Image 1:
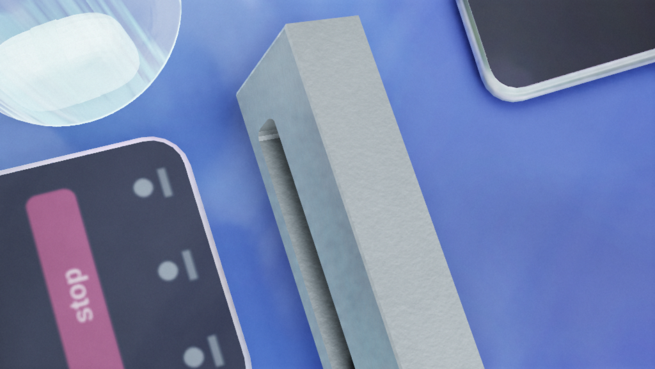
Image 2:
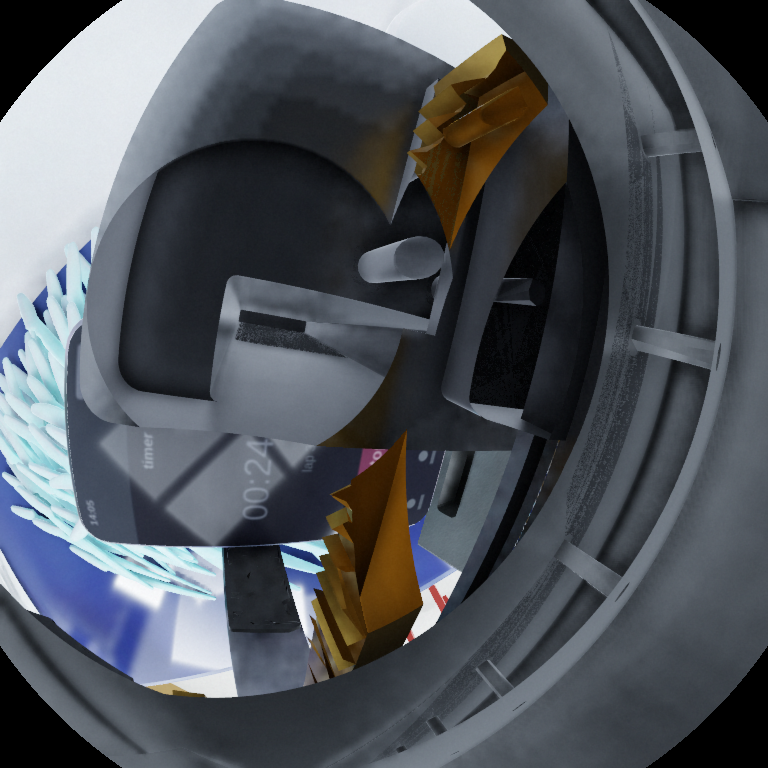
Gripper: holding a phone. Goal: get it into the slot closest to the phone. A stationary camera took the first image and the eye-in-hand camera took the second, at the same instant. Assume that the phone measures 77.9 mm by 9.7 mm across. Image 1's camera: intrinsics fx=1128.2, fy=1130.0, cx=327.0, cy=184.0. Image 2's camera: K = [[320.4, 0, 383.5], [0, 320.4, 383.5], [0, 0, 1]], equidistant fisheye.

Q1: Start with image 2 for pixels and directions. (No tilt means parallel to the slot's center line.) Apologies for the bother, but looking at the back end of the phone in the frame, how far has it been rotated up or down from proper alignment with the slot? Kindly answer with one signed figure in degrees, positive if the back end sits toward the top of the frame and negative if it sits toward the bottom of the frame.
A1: +4.7°

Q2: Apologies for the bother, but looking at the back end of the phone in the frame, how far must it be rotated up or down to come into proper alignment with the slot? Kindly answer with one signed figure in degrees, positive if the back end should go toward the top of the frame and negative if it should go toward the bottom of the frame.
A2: -4.7°

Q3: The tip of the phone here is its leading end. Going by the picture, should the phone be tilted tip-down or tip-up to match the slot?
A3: tip-up

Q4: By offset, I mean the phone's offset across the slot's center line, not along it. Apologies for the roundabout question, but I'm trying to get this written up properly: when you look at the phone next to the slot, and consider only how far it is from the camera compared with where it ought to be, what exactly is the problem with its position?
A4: It's too close to the camera

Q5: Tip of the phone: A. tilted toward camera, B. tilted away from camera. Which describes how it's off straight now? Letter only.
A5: A

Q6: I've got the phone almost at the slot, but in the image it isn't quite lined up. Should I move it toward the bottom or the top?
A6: bottom
